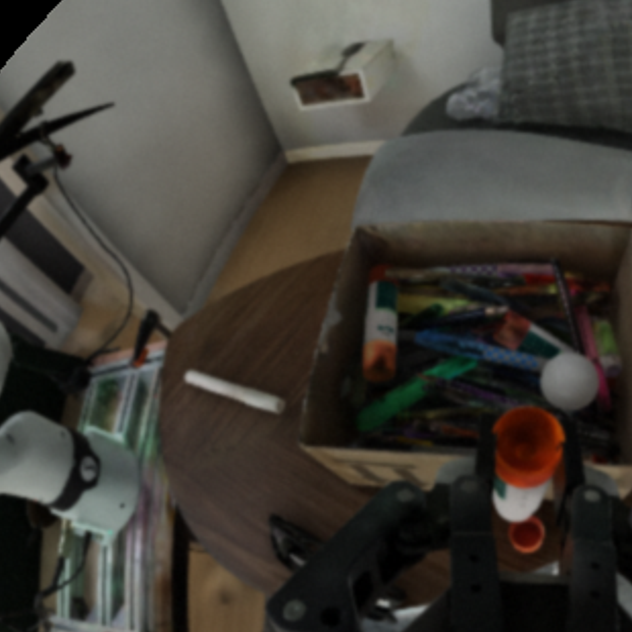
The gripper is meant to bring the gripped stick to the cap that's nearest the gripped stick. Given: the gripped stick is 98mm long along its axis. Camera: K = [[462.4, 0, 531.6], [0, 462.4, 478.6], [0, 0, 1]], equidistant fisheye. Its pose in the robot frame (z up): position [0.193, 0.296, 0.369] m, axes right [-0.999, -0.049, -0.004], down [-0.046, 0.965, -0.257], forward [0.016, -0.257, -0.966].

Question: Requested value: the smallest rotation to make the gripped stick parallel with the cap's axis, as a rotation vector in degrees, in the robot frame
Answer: [-1, 5, 0]
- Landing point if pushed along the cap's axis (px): (520, 526)
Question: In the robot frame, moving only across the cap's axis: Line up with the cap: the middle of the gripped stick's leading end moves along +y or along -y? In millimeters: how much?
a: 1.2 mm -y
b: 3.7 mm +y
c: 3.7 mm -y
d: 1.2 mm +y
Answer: b
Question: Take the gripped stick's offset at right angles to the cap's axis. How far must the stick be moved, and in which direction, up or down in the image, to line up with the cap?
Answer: 3.9 mm down
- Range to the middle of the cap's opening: 34.6 cm
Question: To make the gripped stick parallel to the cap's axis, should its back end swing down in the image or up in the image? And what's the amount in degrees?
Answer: Down, 0.5°
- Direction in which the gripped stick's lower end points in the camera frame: [-0.08, 0.27, 0.96]
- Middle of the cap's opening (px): (526, 531)
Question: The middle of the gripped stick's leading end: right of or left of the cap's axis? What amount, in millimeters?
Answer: Left, 4.5 mm
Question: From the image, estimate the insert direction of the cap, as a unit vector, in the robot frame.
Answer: [0.00, 0.00, -1.00]
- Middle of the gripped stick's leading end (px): (515, 500)
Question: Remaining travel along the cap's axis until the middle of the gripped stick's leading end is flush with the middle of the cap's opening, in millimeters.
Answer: Unclear from nearly end-on: probably 71 to 107 mm. A side view would help.
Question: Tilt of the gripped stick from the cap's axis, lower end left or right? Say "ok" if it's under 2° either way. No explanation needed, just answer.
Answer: Left
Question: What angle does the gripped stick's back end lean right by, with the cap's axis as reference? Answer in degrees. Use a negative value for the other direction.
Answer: 4.8
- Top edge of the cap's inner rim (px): (526, 515)
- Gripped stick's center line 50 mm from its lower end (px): (520, 476)
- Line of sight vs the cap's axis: 8.4°
